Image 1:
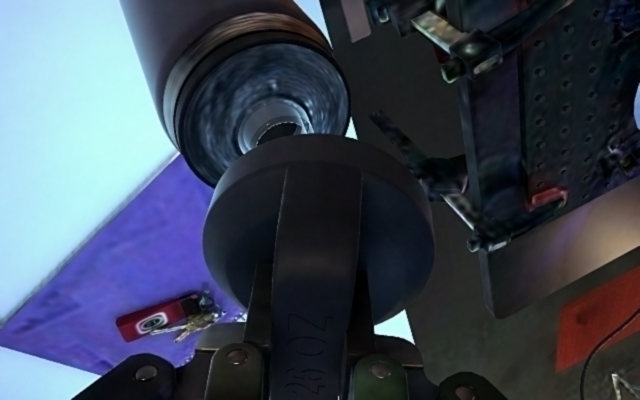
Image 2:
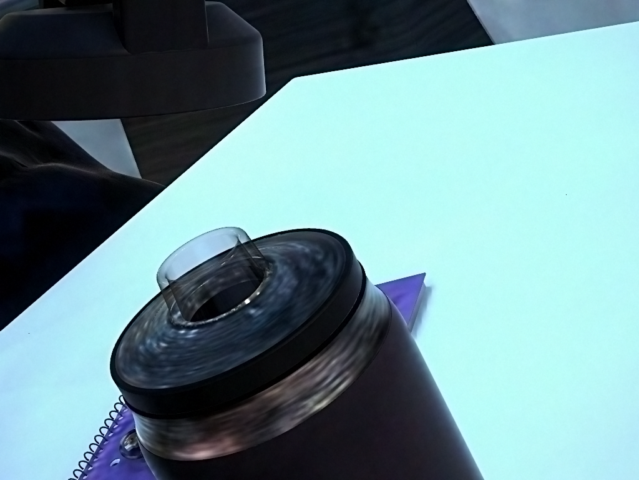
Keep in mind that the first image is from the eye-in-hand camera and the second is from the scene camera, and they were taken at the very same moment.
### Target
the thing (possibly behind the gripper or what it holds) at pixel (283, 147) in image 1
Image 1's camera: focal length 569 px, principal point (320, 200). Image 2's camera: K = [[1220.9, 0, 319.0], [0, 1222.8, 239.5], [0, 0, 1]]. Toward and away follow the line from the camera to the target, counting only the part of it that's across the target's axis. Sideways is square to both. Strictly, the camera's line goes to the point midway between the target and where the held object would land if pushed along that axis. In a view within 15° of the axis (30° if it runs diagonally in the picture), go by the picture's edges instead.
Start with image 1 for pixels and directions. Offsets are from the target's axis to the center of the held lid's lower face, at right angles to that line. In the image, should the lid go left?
No

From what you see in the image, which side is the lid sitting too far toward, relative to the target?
The left

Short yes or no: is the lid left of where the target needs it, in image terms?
Yes

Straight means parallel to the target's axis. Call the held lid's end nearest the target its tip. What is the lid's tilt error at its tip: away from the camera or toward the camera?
The tip is off by 12.0° away from the camera.

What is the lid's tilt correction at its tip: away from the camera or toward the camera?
The tip needs 12.0° toward the camera.

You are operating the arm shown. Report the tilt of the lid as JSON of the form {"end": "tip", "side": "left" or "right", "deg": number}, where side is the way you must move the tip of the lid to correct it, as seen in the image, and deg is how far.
{"end": "tip", "side": "left", "deg": 22.6}

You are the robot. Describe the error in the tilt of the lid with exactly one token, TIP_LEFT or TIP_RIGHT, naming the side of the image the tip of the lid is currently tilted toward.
TIP_RIGHT

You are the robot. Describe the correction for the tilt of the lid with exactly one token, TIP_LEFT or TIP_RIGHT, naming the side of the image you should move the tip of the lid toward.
TIP_LEFT
